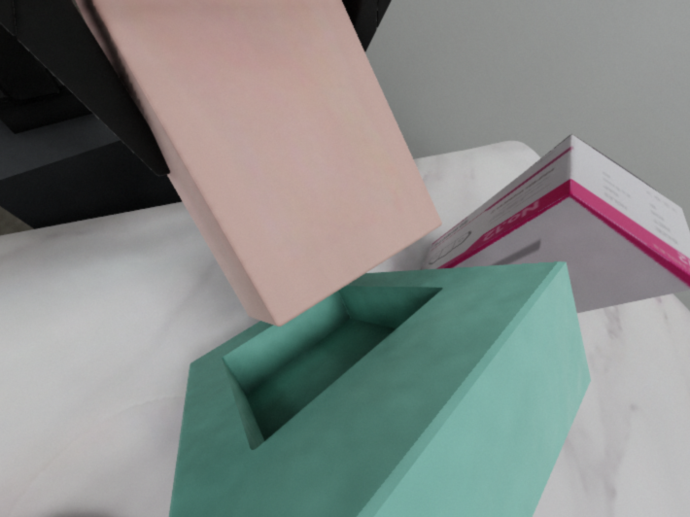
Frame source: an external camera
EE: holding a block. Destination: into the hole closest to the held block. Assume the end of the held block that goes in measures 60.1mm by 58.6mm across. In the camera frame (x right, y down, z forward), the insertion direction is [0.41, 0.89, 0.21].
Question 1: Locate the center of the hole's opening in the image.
(314, 328)

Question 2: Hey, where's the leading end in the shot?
(330, 278)

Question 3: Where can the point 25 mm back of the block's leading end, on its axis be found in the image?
(298, 218)

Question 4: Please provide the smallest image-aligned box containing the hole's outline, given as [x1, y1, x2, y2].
[221, 285, 444, 456]

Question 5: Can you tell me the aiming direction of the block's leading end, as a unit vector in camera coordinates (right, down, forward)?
[0.47, 0.88, 0.10]

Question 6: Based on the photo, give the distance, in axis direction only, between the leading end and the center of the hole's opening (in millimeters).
11.2

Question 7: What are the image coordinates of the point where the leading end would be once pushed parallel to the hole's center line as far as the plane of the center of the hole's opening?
(342, 304)

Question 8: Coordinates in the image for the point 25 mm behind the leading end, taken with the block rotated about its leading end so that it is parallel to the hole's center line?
(301, 216)

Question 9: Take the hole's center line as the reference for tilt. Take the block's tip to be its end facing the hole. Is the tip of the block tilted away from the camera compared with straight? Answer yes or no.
no

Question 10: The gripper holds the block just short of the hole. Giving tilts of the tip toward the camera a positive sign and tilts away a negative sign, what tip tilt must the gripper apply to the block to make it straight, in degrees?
-7°

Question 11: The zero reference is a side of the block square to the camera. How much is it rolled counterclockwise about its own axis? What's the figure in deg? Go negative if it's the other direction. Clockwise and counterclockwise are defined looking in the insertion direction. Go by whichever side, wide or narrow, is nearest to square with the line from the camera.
25

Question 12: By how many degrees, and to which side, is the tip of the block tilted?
3° to the right

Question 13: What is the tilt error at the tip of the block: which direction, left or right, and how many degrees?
Right, 3°

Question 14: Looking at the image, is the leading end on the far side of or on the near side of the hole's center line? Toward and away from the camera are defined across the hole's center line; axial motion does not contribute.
Far side

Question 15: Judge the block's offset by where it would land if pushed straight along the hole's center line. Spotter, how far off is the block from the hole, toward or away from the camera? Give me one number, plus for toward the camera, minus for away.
-9.4 mm
